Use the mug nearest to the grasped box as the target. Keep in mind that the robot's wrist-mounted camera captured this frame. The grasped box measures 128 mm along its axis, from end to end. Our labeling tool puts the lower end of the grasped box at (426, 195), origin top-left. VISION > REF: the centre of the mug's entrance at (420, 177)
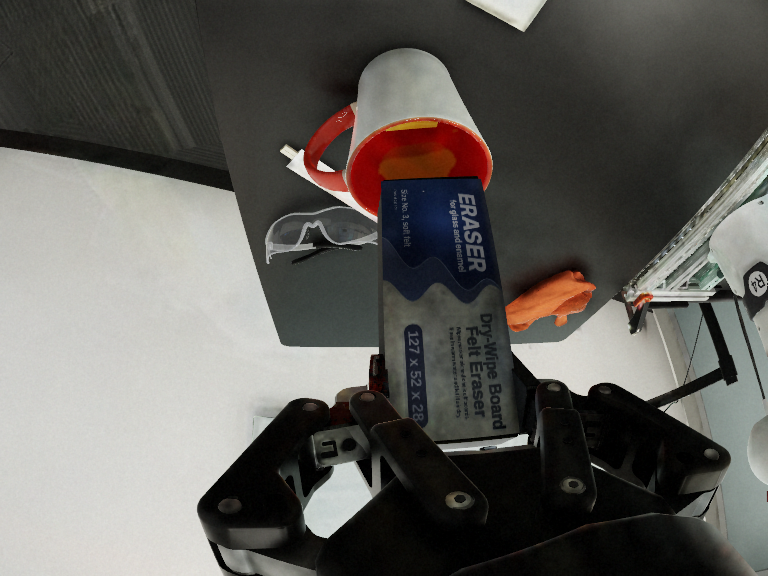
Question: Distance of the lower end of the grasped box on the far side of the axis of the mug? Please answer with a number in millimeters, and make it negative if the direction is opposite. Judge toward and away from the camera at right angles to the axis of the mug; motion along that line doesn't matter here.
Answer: -12
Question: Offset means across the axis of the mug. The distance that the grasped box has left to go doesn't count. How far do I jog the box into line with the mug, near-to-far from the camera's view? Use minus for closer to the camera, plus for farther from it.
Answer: +12 mm
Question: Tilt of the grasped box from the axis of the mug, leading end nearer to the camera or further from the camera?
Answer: Nearer
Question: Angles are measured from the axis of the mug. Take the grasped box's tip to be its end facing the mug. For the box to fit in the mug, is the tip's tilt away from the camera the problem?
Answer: No
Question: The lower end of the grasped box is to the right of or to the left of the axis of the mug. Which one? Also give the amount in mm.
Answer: Right, 2 mm
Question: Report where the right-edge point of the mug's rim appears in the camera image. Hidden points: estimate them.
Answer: (488, 168)
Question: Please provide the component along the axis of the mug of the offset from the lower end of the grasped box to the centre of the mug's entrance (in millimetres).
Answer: 26 mm
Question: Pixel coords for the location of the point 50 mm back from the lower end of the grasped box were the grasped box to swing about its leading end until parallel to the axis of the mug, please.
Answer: (438, 273)
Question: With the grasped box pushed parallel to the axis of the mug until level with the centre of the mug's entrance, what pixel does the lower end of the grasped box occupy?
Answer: (420, 163)
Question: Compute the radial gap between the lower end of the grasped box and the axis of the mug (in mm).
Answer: 12 mm
